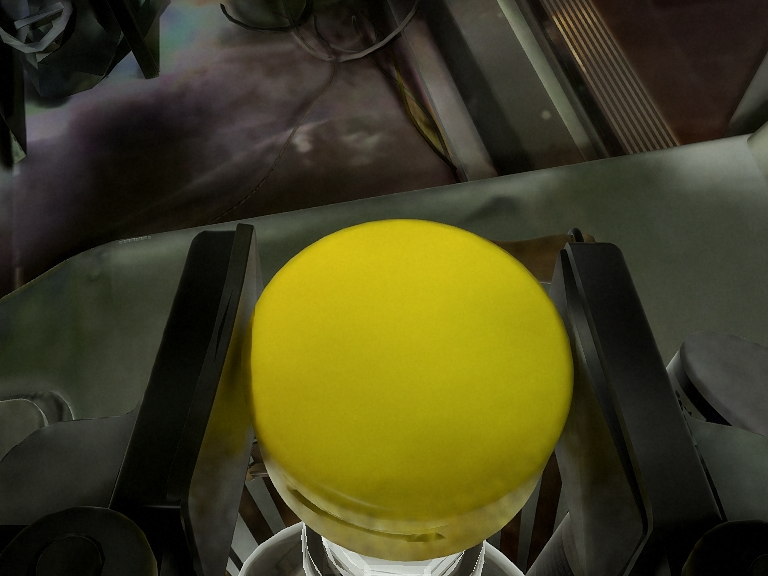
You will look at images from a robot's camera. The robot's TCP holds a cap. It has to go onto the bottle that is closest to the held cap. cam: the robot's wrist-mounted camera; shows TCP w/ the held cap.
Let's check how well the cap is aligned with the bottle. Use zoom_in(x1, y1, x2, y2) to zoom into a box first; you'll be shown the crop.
zoom_in(210, 186, 600, 576)
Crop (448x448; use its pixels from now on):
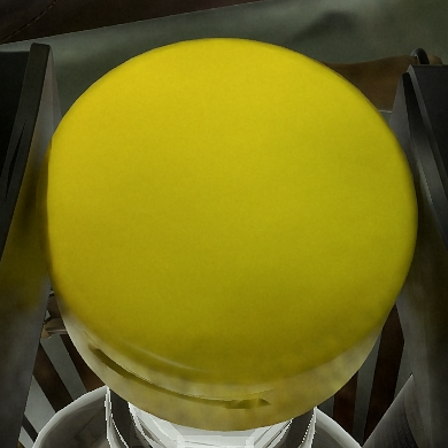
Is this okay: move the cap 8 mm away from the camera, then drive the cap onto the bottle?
Yes. It's already straight, so go ahead.
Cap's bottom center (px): (221, 260)
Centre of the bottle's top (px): (215, 354)
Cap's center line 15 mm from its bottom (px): (227, 195)
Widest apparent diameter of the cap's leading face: 336 px
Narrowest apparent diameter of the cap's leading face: 313 px
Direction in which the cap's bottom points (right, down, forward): [-0.01, 0.52, 0.86]
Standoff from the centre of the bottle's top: 53 mm
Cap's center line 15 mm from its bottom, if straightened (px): (229, 192)
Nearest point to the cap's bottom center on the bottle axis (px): (235, 195)
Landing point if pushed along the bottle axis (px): (205, 403)
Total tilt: 1.3 deg
